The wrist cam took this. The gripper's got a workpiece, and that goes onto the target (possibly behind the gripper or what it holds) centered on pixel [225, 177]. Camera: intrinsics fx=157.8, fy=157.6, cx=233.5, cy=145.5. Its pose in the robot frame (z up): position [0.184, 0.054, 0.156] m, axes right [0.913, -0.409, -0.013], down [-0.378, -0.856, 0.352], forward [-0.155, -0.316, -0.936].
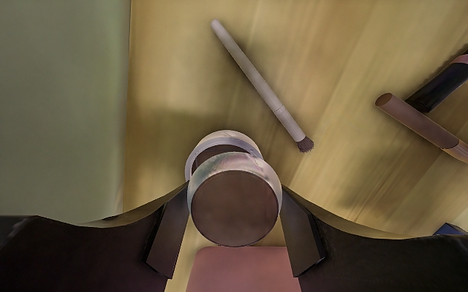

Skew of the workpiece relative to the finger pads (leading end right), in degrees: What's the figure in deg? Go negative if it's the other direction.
0

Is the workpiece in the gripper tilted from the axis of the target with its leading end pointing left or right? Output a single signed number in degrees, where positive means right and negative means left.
0

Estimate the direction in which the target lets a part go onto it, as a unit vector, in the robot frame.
[0.00, 0.00, -1.00]

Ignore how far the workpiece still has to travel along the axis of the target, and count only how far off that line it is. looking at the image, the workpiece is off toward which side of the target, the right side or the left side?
the right side

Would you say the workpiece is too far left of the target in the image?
No

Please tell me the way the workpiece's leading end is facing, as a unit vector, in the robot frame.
[-0.06, -0.11, -0.99]

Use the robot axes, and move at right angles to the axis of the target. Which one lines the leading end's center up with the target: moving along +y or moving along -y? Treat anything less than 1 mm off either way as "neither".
+y

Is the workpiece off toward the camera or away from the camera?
away from the camera

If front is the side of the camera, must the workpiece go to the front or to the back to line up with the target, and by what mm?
To the front, 5 mm.

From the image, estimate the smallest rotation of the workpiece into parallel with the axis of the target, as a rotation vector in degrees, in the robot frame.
[6, -3, 0]

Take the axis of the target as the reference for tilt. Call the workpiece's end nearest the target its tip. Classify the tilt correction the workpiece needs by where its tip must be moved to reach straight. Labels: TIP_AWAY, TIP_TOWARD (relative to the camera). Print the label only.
TIP_TOWARD

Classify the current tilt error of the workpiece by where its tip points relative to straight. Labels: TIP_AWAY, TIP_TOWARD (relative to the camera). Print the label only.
TIP_AWAY

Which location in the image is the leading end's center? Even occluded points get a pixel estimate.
(234, 197)

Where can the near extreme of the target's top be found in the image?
(227, 141)

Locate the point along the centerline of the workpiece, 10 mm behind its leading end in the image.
(234, 204)

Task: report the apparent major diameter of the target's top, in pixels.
76

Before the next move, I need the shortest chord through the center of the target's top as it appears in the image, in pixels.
65

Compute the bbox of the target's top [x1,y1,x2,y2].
[187, 142, 263, 207]

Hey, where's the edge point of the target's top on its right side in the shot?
(263, 180)

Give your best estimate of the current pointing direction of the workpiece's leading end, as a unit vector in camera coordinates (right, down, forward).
[0.00, -0.23, 0.97]

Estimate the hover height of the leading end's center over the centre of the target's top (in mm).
20

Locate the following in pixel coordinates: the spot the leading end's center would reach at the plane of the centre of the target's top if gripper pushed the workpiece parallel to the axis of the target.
(234, 182)

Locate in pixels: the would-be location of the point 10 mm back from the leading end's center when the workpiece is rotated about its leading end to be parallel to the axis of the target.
(234, 206)
